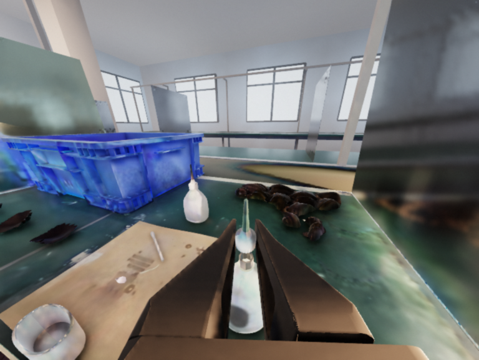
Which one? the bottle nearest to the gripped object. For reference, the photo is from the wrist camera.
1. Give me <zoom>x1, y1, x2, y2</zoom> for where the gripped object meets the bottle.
<zoom>210, 190, 310, 290</zoom>
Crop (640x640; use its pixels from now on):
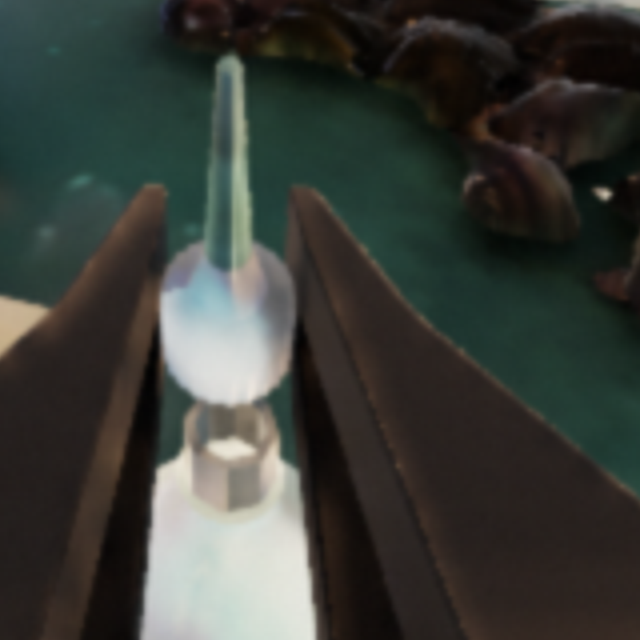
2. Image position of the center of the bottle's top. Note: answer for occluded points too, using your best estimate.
(230, 426)
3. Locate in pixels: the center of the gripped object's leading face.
(227, 339)
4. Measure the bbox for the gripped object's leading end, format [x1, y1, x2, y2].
[160, 279, 294, 408]
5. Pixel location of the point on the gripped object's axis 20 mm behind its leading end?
(227, 241)
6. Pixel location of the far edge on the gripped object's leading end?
(228, 279)
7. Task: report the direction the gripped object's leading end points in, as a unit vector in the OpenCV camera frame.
[0.02, 0.80, 0.60]
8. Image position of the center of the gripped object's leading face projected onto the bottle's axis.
(232, 329)
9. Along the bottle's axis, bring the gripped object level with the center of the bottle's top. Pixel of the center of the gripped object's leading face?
(225, 437)
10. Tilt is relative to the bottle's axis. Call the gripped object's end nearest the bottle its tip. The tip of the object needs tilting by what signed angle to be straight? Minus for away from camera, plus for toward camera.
+15.5°
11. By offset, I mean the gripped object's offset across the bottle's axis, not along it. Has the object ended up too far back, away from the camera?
No
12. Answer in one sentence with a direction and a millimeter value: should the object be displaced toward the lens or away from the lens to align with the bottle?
It should be displaced 1.7 mm away from the lens.
